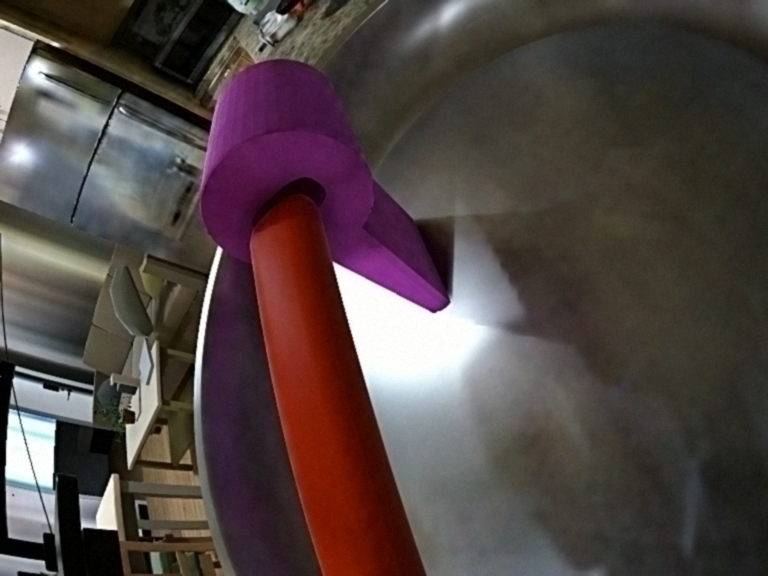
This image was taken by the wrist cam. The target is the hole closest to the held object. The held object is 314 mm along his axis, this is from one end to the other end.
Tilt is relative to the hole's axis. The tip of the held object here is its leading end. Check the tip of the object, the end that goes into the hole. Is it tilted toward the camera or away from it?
Toward the camera
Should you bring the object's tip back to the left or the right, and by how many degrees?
The right, 2°
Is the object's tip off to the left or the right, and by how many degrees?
The left, 2°
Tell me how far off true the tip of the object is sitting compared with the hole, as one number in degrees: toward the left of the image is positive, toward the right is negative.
2°
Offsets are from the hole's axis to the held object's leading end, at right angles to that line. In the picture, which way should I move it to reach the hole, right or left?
right
